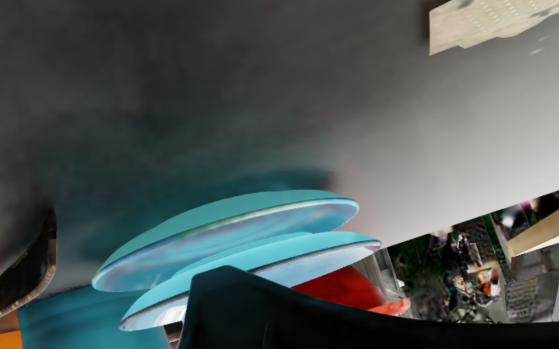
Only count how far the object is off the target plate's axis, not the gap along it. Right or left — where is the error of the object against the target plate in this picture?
Right

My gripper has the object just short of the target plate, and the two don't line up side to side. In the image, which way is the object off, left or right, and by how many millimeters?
Right, 4 mm

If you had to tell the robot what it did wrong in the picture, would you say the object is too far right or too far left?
I'd say it's too far right.
